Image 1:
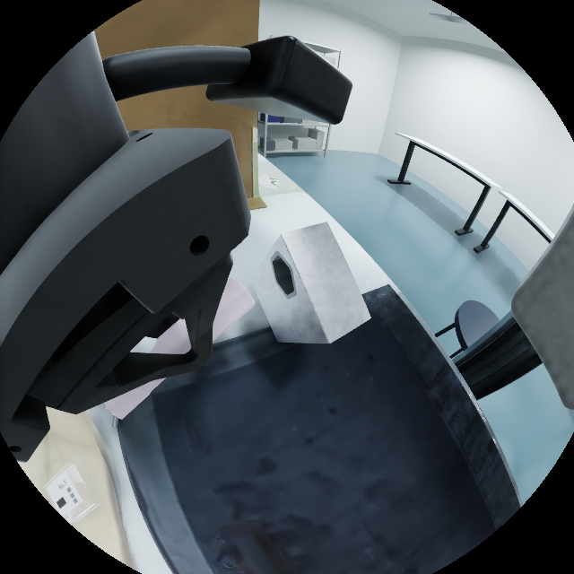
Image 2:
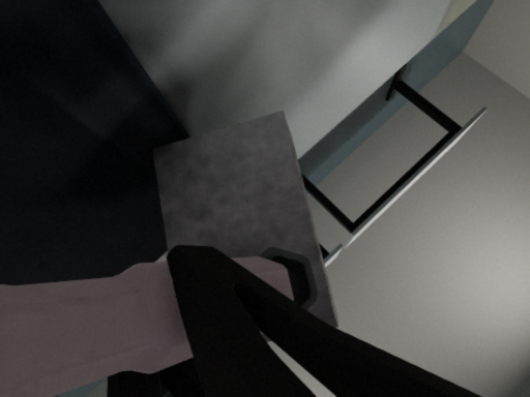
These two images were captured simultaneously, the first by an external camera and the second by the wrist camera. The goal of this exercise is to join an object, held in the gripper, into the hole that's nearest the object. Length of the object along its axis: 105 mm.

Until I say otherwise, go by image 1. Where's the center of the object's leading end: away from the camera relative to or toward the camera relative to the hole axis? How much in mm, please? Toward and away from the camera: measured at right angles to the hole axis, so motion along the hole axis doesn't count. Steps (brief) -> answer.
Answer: Leading end at [243, 291], hole at [282, 275]
Gap along the axis ≈ 26.4 mm
Pushed straight in, it lands at [283, 276]
Its miss has a component of 0.4 px toward the camera
Scale that way ≈ 0.63 px/mm
Offset = 0.4 / 0.63 = 0.6 mm
Final answer: Toward, 0.6 mm

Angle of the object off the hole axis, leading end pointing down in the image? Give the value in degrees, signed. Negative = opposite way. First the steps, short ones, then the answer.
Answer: Leading end at [243, 291]
50 mm back along its center line: [176, 349]
If it were straight, that would be at [161, 323]
The difference has a component of 28.8 px down in the image
At about 1.86 px/mm, that's 28.8 / 1.86 = 15.5 mm
Its rear end leans asin(15.5 / 50) = 18° that way, so its leading end points up in the image
Final answer: -18

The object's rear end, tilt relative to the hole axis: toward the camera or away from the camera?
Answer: Toward
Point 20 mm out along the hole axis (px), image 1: [252, 286]
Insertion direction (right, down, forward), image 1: [0.86, -0.34, 0.38]
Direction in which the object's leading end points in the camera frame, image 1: [0.69, -0.61, 0.39]
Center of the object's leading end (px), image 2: [265, 289]
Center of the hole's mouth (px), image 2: [279, 285]
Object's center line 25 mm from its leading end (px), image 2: [222, 299]
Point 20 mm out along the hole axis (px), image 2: [270, 287]
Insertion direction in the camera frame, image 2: [0.19, 0.20, 0.96]
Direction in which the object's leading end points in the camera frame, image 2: [0.48, 0.11, 0.87]
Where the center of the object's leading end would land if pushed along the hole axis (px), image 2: [278, 287]

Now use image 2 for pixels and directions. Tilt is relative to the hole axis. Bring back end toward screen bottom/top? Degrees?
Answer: Toward screen top, 4°

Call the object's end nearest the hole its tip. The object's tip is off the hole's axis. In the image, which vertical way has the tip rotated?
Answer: Up
